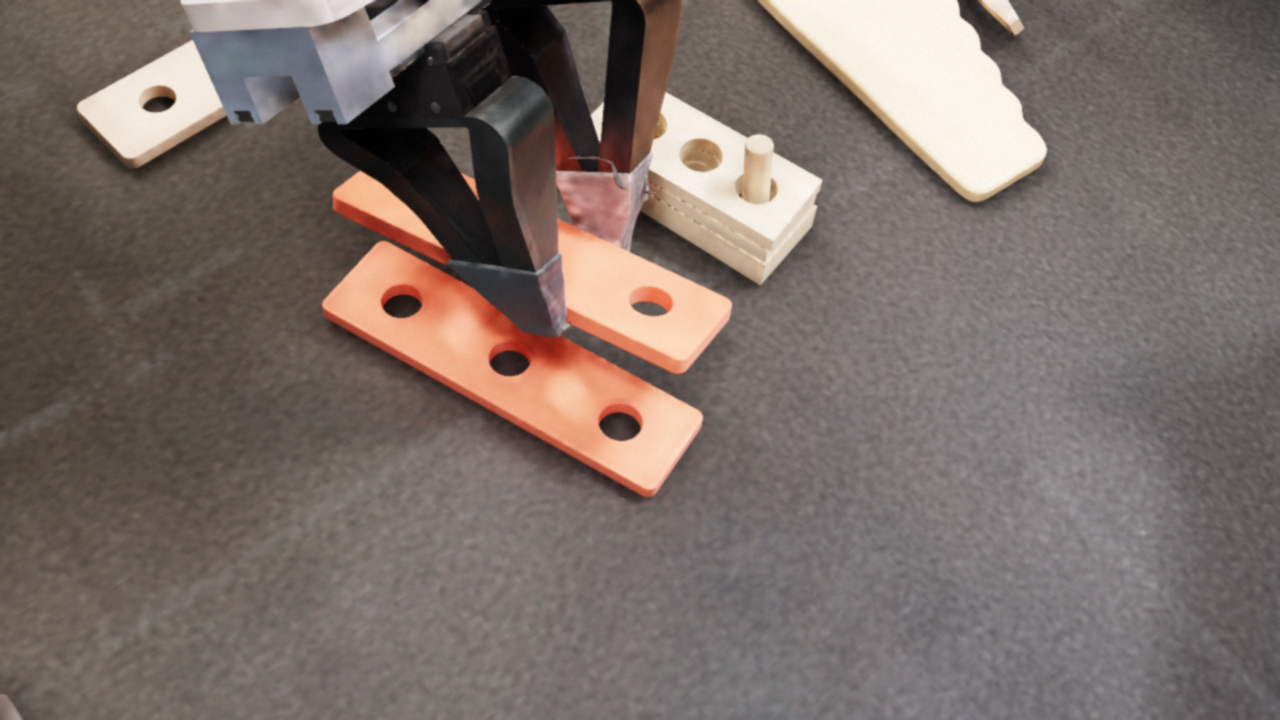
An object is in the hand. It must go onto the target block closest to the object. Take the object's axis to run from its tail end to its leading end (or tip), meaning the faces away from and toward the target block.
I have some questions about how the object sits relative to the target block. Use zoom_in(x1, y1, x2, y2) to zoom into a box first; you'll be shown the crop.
zoom_in(170, 0, 830, 660)
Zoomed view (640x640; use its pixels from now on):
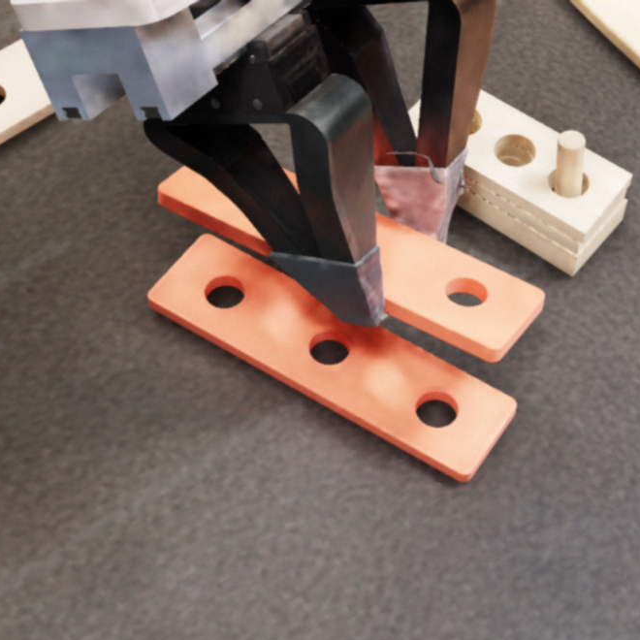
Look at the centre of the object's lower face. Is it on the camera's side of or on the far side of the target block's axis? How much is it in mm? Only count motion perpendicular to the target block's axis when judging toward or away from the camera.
13 mm to the far side
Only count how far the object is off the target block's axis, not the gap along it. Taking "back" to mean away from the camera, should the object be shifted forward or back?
forward
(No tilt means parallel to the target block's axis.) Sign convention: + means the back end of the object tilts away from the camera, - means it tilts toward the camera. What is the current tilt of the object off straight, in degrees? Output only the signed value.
+12.8
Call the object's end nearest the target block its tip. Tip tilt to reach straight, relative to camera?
12.8° away from the camera.
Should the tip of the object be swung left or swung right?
It should be swung right.
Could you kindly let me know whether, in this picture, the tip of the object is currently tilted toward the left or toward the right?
The tip is tilted toward the left.
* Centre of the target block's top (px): (329, 348)
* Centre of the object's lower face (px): (347, 255)
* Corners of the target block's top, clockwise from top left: (204, 229), (521, 400), (468, 479), (142, 296)
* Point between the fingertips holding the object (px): (407, 286)
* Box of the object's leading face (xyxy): [153, 153, 545, 370]
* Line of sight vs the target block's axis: 33.1 degrees
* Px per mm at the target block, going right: 3.5
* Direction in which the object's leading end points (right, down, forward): [-0.13, 0.72, 0.69]
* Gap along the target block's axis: 27 mm
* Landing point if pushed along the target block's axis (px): (345, 310)
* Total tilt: 13.3 degrees
